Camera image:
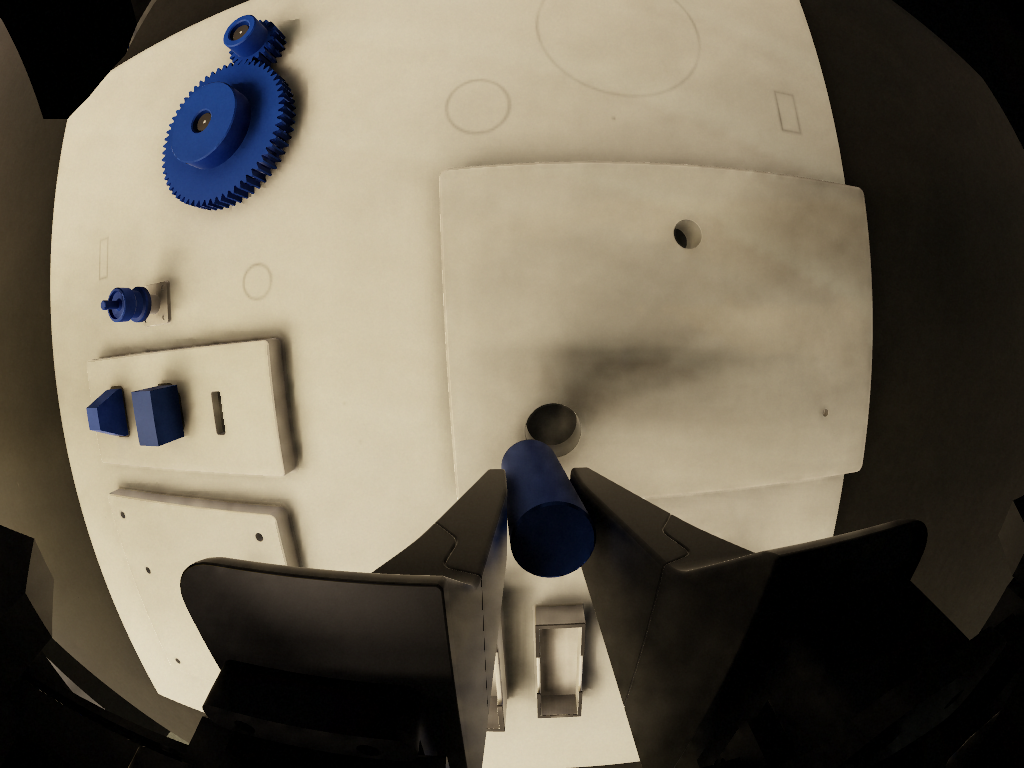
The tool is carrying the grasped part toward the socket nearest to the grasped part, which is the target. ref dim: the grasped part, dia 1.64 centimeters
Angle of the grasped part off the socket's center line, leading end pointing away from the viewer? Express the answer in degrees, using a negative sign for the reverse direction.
1
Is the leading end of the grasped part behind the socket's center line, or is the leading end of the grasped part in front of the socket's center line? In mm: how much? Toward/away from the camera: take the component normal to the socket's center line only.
8.2 mm behind
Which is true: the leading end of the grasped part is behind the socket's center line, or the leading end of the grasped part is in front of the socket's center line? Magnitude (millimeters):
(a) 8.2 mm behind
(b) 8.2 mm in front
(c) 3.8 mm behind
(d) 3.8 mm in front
a
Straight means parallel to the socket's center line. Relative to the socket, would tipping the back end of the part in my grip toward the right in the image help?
No
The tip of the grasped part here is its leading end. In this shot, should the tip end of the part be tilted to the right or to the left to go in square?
It should be tilted to the right.
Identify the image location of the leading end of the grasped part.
(529, 466)
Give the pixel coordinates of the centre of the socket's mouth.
(553, 430)
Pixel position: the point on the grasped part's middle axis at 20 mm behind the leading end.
(537, 489)
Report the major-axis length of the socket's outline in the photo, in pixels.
56
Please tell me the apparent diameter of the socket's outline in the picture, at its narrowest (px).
53
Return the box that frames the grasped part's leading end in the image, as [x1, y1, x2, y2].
[501, 439, 557, 492]
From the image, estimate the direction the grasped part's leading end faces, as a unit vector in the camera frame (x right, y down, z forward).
[-0.06, -0.12, 0.99]
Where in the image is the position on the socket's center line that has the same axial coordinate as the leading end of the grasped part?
(554, 437)
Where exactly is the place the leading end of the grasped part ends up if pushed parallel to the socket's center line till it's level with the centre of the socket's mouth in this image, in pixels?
(529, 458)
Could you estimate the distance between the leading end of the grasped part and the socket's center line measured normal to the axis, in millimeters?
11.3
